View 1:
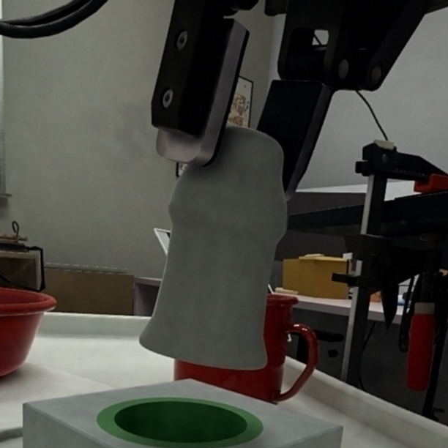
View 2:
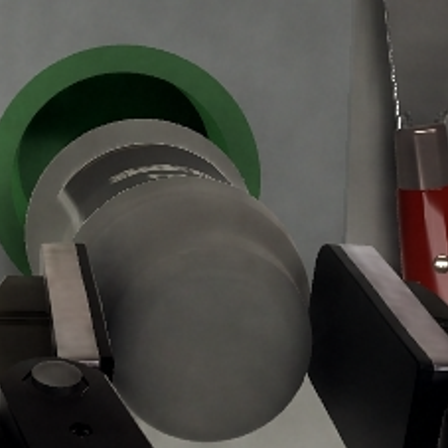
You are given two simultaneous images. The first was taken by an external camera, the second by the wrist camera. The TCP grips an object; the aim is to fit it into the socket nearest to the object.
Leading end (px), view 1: (203, 354)
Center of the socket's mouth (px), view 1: (181, 419)
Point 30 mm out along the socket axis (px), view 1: (187, 336)
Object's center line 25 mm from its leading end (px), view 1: (216, 281)
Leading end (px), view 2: (138, 230)
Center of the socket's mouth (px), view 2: (121, 182)
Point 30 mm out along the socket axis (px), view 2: (128, 203)
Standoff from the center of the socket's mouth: 24.9 mm
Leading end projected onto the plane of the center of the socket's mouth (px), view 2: (130, 210)
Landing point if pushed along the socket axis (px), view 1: (198, 422)
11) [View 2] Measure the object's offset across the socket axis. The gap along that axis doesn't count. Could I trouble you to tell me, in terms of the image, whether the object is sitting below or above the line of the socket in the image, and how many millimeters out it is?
Below, 6.1 mm
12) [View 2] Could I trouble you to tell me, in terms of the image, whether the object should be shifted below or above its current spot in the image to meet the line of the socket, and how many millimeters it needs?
Above, 6.1 mm
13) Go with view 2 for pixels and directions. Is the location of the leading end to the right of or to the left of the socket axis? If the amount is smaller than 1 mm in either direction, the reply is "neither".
Right
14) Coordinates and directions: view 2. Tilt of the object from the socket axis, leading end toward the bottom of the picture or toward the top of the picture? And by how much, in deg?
3° up
